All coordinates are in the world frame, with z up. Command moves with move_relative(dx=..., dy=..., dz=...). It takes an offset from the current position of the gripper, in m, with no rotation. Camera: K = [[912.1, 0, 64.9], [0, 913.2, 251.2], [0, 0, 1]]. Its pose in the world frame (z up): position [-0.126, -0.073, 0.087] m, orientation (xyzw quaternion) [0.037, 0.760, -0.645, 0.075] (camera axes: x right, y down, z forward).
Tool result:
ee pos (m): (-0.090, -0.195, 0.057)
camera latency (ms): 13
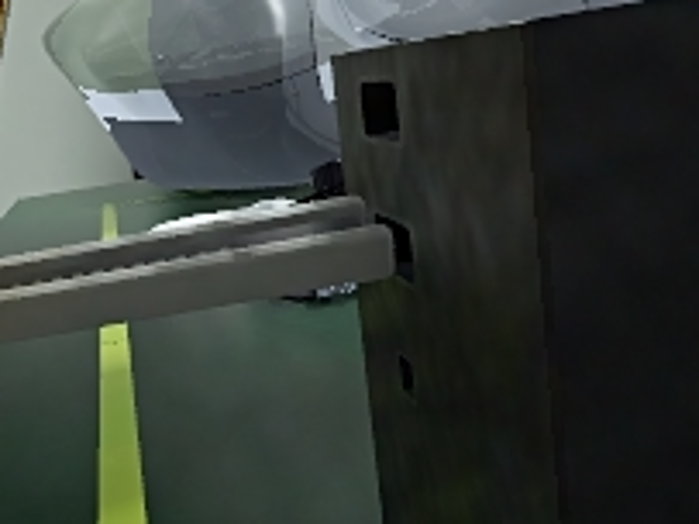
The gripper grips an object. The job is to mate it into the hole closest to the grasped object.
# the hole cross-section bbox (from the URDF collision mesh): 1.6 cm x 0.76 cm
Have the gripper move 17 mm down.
move_relative(dx=0.000, dy=0.000, dz=-0.017)
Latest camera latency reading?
13 ms
